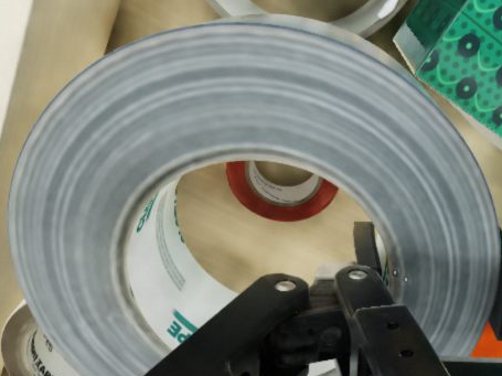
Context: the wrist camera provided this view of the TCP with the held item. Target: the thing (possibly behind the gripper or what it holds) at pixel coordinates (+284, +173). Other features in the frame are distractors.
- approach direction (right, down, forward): [-0.04, -0.57, 0.82]
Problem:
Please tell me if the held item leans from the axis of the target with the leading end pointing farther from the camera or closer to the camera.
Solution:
farther
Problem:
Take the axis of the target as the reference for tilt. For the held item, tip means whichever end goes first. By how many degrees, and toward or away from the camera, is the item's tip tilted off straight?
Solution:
5 degrees, away from the camera.
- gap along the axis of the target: 49.4 mm
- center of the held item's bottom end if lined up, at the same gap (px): (275, 228)
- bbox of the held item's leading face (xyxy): [88, 14, 465, 362]
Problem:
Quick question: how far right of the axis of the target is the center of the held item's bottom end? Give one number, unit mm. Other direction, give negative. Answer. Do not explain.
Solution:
0.6
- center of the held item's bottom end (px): (278, 219)
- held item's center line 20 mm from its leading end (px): (271, 243)
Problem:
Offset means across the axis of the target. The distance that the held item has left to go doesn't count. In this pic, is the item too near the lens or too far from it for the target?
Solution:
Too near
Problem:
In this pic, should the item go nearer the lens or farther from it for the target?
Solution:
Farther
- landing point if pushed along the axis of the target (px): (286, 165)
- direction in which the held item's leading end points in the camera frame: [0.00, -0.48, 0.88]
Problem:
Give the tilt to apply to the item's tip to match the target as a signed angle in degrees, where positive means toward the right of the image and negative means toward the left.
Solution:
-3°
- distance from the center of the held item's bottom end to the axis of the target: 3.9 mm
